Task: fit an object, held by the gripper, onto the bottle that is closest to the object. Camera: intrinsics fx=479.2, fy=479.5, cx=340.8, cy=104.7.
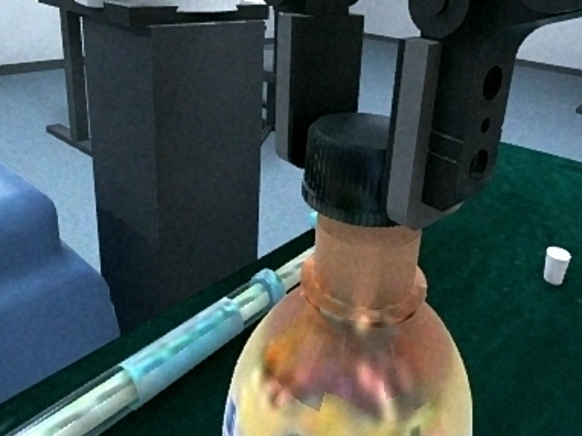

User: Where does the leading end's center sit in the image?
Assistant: (363, 196)

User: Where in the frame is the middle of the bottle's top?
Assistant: (369, 218)

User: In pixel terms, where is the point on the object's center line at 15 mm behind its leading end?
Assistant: (371, 137)

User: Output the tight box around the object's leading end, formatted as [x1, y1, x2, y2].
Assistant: [301, 171, 426, 227]

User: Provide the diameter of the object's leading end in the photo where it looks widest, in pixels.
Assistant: 126 px

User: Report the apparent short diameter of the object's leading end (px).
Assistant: 54 px

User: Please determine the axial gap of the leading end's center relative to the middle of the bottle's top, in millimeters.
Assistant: 3.6 mm

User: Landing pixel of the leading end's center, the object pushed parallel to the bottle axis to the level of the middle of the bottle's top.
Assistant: (362, 209)

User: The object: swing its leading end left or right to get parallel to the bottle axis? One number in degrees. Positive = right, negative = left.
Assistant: 1.3

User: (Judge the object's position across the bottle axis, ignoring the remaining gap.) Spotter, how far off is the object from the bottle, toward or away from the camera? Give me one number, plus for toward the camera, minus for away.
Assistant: -3.8 mm

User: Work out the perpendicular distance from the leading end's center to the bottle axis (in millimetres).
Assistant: 4.2 mm
